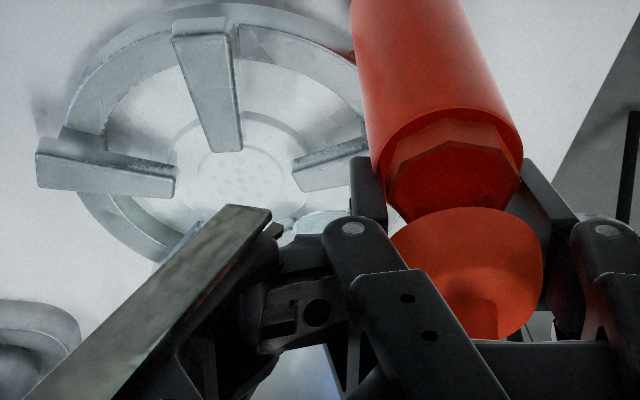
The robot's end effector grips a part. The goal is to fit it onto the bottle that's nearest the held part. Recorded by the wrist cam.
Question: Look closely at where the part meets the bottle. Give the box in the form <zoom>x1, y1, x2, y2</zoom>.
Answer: <zoom>290, 100, 590, 400</zoom>
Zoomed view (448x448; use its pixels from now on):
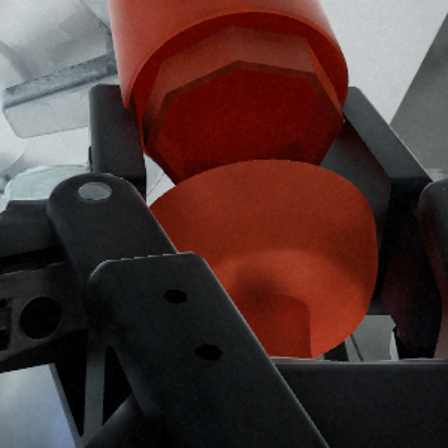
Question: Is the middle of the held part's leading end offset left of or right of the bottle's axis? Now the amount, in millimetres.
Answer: Left, 2.0 mm
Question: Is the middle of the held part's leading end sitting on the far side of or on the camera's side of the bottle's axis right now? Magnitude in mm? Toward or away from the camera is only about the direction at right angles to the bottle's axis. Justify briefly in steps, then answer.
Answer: Leading end at (249, 244), bottle at (242, 135)
Gap along the axis ≈ 14.1 mm
Pushed straight on, it lands at (236, 173)
Its miss has a component of 36.3 px away from the camera
Scale that way ≈ 4.54 px/mm
Offset = 36.3 / 4.54 = 8.0 mm
Answer: Far side, 8.0 mm
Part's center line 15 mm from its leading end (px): (266, 329)
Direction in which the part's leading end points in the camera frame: [-0.01, -0.70, 0.71]
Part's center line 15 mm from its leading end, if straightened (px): (265, 330)
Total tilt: 1 degree
